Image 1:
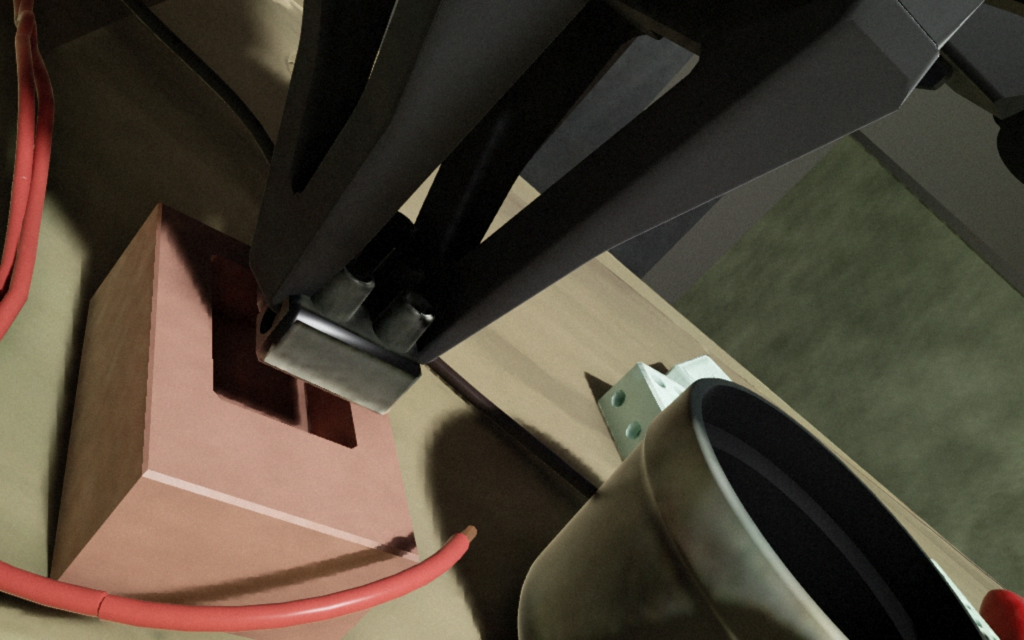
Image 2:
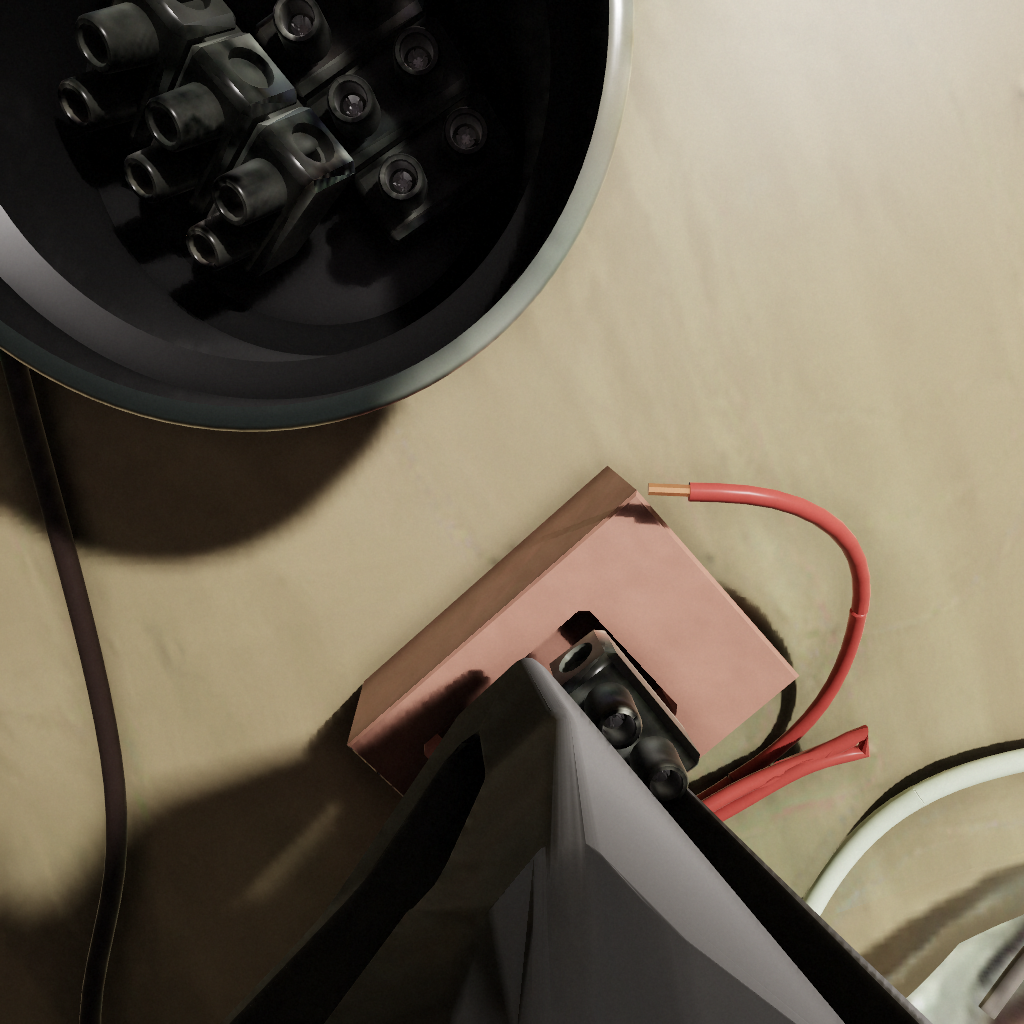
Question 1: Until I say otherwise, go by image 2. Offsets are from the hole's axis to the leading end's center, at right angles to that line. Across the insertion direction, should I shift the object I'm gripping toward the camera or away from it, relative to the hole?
I should shift it away from the camera.

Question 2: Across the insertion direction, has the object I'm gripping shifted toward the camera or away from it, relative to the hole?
It has shifted toward the camera.

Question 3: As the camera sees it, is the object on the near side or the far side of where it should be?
the near side

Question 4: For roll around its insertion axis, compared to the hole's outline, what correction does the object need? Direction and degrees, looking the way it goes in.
Counterclockwise 3.6°

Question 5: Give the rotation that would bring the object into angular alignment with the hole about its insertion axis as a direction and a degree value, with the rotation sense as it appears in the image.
anticlockwise 3.6 deg
